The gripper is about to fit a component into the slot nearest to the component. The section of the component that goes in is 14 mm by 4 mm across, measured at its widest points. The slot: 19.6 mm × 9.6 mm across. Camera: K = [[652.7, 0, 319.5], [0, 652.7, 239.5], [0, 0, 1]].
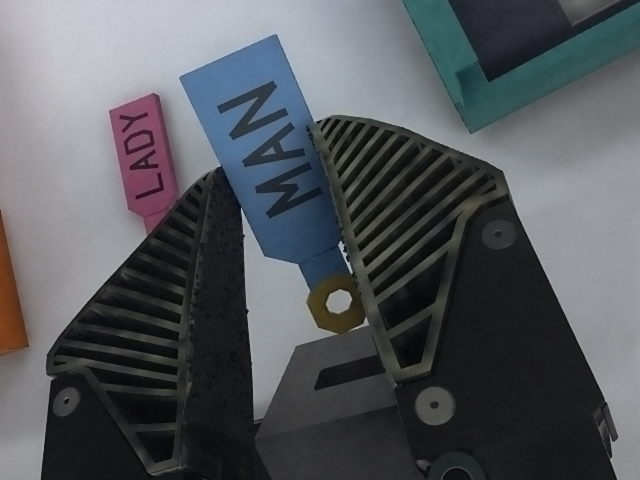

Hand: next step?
Turn the component 23° clockwise, as seen from its rear end. Move the component 3.5 mm left. Then push it straight in.

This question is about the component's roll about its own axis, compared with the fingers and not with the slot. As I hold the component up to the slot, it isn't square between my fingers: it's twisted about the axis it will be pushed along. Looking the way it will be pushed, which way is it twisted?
Counterclockwise

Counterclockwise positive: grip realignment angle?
-16°
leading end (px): (350, 326)
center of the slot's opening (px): (353, 370)
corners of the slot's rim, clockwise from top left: (320, 369), (393, 350), (390, 371), (313, 391)
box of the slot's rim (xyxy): [313, 350, 393, 391]
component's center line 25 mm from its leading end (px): (308, 233)
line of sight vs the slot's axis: 63°
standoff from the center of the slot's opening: 10.4 mm
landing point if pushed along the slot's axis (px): (366, 363)
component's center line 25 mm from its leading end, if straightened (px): (309, 232)
